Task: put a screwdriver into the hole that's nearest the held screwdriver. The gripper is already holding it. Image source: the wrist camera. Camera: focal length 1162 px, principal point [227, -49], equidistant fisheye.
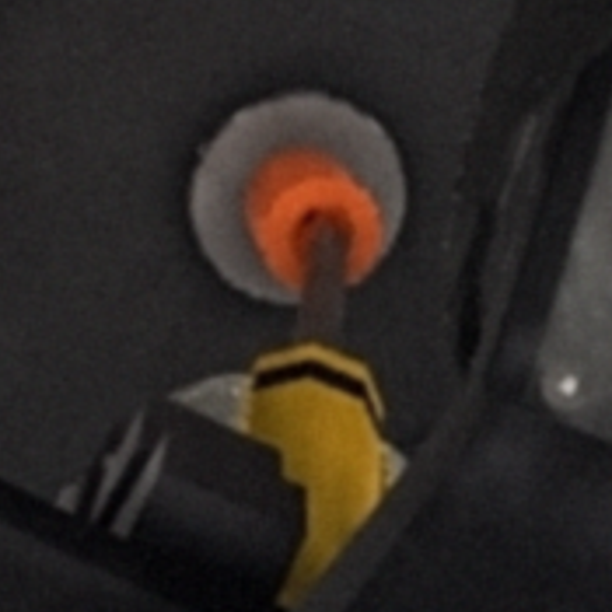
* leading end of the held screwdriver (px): [330, 236]
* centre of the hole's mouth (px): [322, 235]
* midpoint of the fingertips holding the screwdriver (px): [297, 446]
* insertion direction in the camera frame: [-0.10, -0.04, 0.99]
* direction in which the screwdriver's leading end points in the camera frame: [0.14, -0.23, 0.96]
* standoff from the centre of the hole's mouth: 1.9 mm
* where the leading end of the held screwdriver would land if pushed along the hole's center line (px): [328, 234]
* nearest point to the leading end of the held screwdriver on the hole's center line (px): [323, 238]

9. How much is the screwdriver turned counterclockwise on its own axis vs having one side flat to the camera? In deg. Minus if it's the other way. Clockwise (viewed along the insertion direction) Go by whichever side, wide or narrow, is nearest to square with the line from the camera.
-20

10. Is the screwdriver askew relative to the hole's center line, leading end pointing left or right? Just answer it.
right

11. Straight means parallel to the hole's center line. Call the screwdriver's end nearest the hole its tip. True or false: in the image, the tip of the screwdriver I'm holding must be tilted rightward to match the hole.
False

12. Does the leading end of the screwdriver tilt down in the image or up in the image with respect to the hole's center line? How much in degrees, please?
11° up

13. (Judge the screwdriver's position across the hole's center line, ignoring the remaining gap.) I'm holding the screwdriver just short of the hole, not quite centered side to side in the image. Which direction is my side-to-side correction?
Leftward.

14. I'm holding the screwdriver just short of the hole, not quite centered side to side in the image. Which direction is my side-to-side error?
Rightward.

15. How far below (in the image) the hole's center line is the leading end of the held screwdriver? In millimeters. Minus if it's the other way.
-0.2
